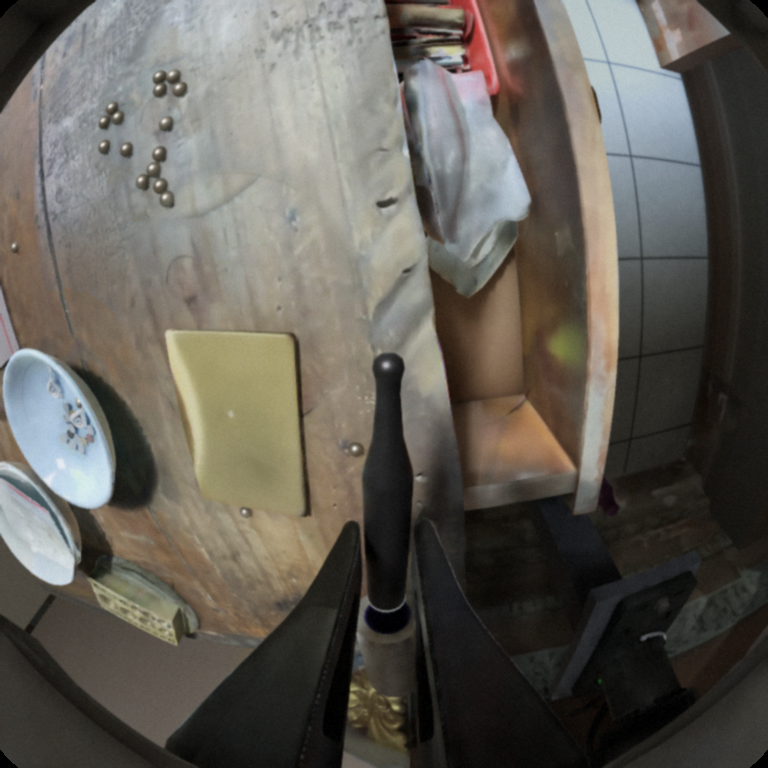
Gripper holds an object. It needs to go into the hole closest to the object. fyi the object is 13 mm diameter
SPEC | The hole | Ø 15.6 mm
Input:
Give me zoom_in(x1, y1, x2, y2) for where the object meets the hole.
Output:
zoom_in(300, 510, 490, 700)
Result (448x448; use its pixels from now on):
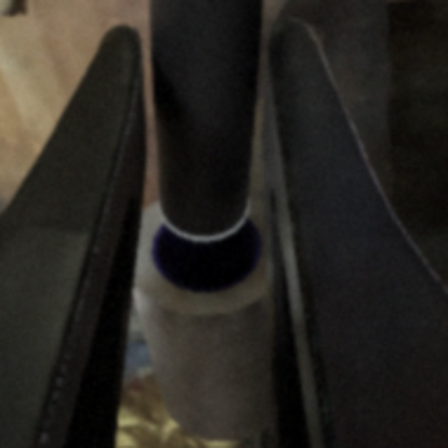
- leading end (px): [203, 212]
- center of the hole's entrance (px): [206, 247]
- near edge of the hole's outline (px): [211, 288]
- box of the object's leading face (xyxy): [162, 179, 244, 246]
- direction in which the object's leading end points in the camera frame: [0.00, 0.91, 0.42]
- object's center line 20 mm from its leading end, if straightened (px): [194, 130]
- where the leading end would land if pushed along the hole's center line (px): [208, 250]

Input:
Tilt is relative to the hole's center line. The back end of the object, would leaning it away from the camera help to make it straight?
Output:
Yes

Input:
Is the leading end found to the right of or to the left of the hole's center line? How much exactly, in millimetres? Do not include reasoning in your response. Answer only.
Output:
0 mm

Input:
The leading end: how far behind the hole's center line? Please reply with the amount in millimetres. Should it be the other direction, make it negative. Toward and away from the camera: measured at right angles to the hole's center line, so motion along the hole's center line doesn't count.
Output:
-1

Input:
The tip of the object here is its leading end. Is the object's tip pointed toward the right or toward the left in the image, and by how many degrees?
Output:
Toward the left, 4°

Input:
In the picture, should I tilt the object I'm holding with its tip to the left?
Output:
No

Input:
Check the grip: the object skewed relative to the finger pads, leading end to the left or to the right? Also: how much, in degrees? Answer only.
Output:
0°
